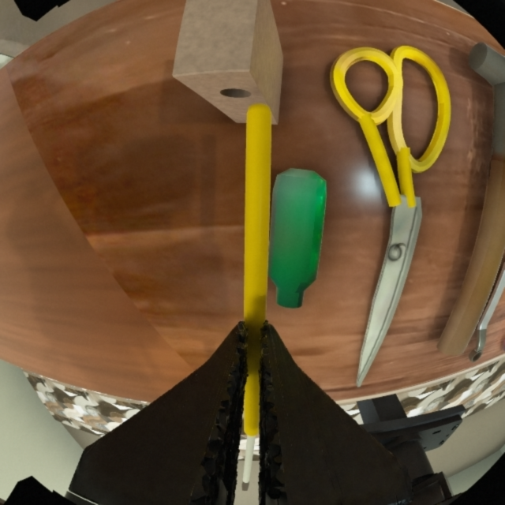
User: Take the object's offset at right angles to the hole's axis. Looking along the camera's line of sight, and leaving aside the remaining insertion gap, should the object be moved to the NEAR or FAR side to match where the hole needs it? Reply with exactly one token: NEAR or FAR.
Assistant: FAR
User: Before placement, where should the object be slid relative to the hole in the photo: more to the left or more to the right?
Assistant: It should be slid more to the left.
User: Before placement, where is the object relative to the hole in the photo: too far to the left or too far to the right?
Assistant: It's too far to the right.
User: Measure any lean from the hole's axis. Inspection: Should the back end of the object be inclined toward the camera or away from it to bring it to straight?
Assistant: The back end should be inclined 4.1° away from the camera.
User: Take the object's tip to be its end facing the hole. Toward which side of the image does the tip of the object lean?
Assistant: Left
